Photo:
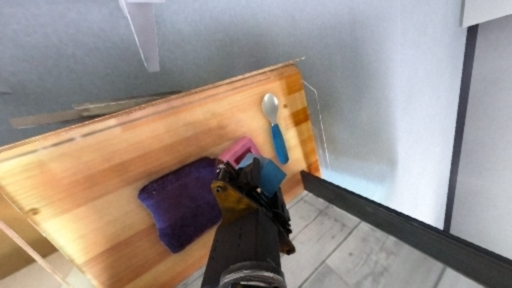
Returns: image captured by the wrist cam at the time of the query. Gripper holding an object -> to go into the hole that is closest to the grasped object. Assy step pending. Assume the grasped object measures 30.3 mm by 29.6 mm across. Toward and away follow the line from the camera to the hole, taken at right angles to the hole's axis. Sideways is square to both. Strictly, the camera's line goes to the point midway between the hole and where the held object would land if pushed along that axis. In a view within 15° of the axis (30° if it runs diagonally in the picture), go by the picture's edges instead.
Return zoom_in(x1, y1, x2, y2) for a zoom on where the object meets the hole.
zoom_in(200, 120, 300, 220)
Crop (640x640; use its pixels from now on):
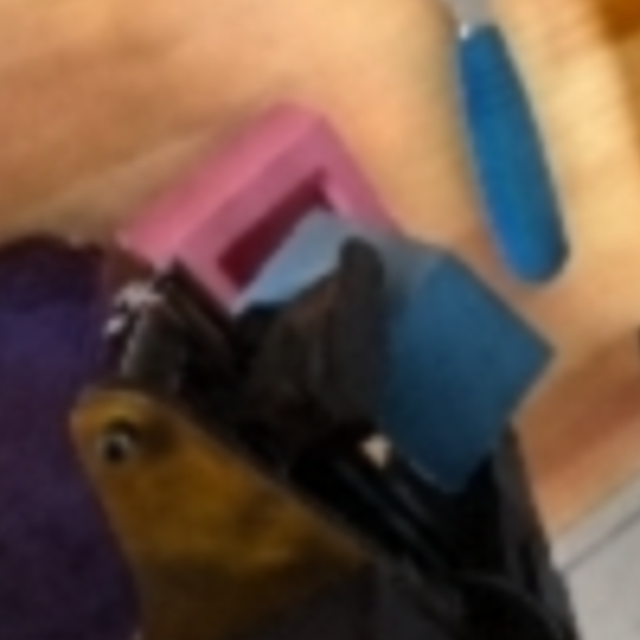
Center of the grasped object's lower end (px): [317, 301]
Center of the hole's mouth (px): [305, 262]
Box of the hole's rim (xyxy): [212, 164, 390, 358]
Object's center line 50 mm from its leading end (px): [424, 359]
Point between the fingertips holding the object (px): [379, 351]
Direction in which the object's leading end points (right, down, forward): [-0.40, -0.07, 0.91]
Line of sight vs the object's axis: 25°
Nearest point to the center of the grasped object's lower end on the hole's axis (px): [350, 286]
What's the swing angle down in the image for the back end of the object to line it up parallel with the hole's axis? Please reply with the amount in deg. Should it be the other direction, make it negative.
1
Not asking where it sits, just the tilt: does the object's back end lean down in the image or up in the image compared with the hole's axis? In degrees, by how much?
Up, 1°
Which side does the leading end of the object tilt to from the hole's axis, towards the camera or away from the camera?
Away
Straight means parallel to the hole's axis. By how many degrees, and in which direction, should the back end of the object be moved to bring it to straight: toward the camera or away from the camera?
7°, away from the camera
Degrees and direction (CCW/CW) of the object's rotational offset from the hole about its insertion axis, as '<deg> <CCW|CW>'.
10 CCW
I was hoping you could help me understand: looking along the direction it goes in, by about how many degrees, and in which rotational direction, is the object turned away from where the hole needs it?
10° counterclockwise
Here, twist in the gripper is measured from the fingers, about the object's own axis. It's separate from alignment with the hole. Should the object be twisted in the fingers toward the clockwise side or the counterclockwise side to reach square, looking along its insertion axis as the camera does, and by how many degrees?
the clockwise side, 6 degrees
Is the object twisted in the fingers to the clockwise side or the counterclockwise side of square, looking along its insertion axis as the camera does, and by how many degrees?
the counterclockwise side, 6 degrees
